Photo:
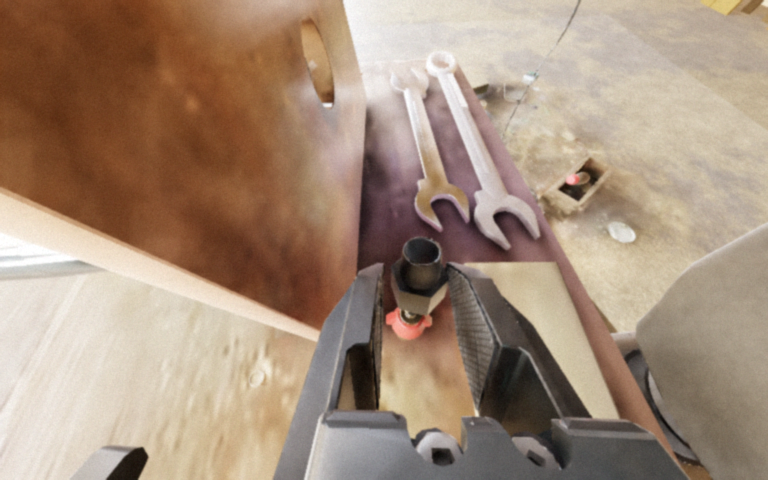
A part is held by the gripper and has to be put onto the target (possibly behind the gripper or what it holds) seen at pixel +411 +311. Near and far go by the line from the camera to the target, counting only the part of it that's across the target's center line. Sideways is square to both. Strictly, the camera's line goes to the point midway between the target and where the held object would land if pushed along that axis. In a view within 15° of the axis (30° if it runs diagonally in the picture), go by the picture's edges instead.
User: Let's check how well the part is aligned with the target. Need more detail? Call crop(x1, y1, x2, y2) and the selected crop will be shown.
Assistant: crop(380, 250, 480, 350)
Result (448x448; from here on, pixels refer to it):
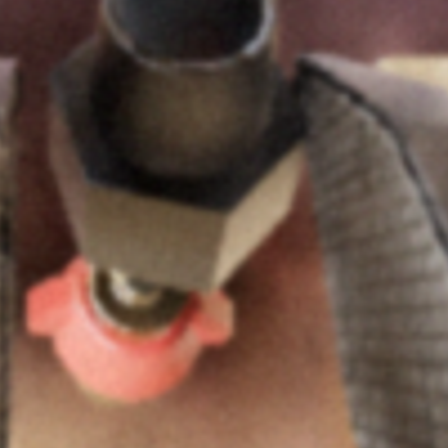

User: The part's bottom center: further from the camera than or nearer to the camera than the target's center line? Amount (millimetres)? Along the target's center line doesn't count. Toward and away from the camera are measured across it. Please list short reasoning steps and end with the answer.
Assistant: Bottom at (165, 187), target at (141, 273)
Gap along the axis ≈ 3.8 mm
Pushed straight on, it lands at (162, 198)
Its miss has a component of 77.8 px further from the camera
Scale that way ≈ 9.27 px/mm
Offset = 77.8 / 9.27 = 8.4 mm
Final answer: 8.4 mm further

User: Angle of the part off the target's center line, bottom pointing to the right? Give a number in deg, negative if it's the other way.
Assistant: 5

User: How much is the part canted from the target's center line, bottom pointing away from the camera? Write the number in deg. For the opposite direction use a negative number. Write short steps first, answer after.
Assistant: If it were straight, the part would be seen about 19° from end-on
It's seen about 31° from end-on
Its tail end leans 31 - 19 = 12° further from the camera, so its bottom points nearer to the camera
Final answer: -12

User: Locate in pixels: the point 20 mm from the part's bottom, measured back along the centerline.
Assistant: (180, 72)

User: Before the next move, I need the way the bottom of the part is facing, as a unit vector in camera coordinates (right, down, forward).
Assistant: [0.03, 0.67, 0.74]

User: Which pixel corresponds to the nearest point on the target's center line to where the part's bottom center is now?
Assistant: (144, 264)
